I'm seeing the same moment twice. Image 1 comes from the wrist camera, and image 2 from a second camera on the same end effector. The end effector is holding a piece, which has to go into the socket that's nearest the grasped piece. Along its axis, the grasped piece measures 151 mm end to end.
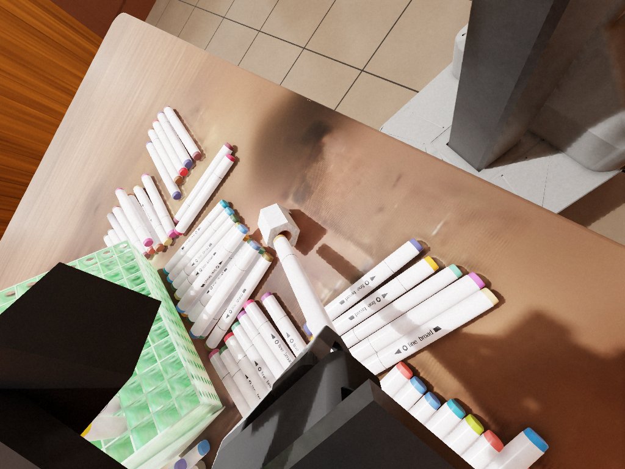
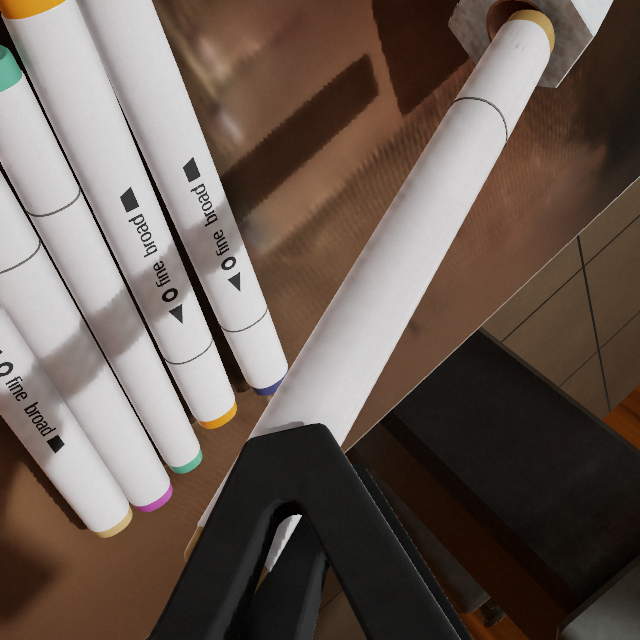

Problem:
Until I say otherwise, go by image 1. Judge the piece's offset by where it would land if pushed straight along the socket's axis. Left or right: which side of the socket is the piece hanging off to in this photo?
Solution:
left

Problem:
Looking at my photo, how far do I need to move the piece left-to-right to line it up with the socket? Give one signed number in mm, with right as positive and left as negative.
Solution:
+5.2 mm

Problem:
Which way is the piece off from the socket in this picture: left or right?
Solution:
left

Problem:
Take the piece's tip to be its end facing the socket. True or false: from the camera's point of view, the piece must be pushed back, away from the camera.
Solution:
True

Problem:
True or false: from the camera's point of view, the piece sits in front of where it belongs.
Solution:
True

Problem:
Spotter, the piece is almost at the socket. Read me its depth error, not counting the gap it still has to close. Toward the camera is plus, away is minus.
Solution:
+3.9 mm
